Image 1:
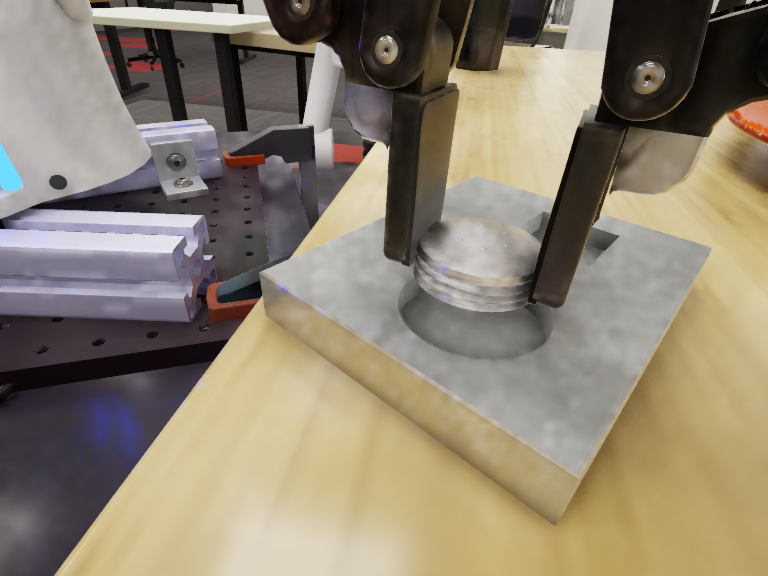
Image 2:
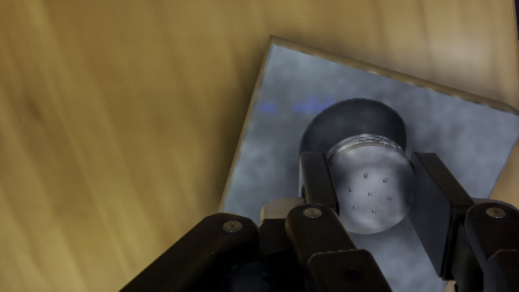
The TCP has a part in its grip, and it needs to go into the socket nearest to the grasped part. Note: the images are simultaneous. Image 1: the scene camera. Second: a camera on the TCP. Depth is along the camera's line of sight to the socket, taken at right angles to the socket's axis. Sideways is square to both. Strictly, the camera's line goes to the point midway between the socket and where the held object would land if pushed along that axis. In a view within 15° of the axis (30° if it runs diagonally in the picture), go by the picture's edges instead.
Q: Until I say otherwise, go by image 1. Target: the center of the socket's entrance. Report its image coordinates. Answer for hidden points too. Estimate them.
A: (474, 306)

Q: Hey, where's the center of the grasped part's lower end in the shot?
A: (475, 274)

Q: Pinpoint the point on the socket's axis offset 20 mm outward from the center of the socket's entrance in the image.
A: (488, 229)

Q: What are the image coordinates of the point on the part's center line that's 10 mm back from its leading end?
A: (482, 238)

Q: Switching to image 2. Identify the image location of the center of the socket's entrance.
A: (355, 153)

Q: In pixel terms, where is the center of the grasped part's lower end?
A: (363, 179)

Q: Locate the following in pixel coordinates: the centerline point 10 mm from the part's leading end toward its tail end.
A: (370, 193)

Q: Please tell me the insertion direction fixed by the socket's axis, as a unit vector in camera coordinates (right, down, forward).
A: [-0.02, -0.35, 0.94]

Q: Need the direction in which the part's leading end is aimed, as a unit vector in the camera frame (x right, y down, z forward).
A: [0.00, -0.36, 0.93]

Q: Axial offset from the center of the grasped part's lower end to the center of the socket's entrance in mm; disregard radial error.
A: 4 mm

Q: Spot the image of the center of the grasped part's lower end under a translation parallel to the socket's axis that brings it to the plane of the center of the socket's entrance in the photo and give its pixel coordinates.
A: (361, 174)

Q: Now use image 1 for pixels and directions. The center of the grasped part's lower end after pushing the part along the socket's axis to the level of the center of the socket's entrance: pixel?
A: (472, 288)

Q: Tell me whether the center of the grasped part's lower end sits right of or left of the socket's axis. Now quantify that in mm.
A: left, 1 mm

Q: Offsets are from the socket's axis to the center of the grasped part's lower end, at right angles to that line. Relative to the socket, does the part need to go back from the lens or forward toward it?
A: Forward toward the lens, 8 mm.
